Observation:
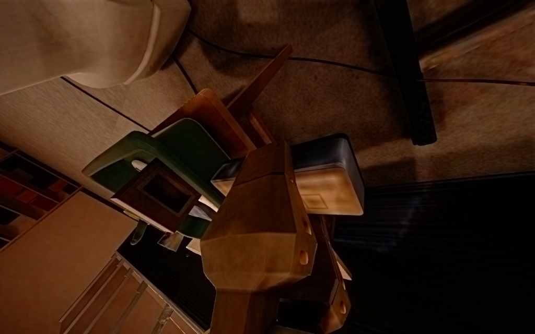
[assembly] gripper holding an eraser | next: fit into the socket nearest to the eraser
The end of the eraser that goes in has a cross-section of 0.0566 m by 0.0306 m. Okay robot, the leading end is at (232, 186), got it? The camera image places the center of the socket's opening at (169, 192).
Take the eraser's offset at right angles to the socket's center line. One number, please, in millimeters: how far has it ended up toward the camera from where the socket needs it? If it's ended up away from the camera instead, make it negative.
-24.7 mm
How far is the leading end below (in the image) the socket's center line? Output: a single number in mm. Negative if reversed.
-0.1
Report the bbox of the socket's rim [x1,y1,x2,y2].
[142, 170, 191, 213]
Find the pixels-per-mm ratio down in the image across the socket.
0.7
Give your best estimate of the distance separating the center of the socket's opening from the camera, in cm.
28.1 cm
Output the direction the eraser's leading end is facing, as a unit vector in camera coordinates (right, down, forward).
[-0.77, 0.13, 0.62]
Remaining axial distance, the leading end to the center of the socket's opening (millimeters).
Unclear at this size: roughly 83 to 112 mm. A closer look would help.
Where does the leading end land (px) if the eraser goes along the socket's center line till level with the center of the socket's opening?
(186, 190)
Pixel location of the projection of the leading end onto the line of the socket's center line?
(214, 188)
